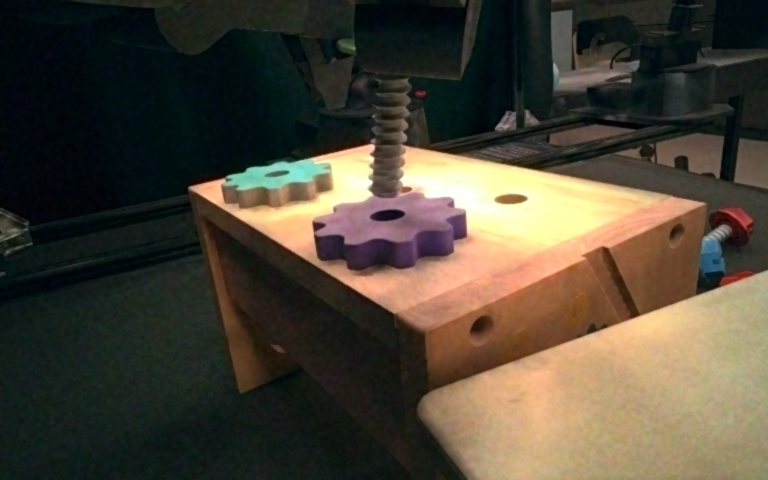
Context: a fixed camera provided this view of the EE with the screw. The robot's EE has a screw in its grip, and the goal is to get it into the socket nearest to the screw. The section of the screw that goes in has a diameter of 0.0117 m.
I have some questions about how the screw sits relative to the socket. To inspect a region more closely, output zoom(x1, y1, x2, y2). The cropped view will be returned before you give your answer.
zoom(290, 40, 480, 230)
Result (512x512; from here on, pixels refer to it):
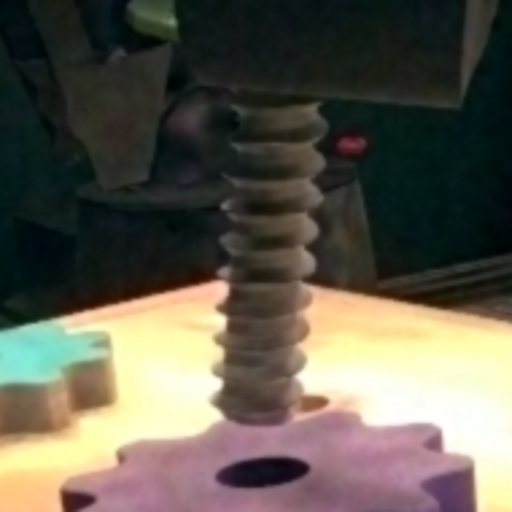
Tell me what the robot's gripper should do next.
Tilt the screw's top 10 degrees left and 6 degrees away from the camera, pivoting on its lower end. Move the screw 0.6 mm right. Then slide it straight in.
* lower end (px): [251, 413]
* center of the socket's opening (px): [262, 471]
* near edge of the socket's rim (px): [264, 486]
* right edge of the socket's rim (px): [309, 466]
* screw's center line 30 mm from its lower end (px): [270, 173]
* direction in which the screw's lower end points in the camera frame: [-0.07, 0.89, 0.45]
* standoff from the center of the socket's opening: 7.9 mm
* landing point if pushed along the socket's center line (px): [258, 472]
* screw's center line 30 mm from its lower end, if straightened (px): [225, 169]
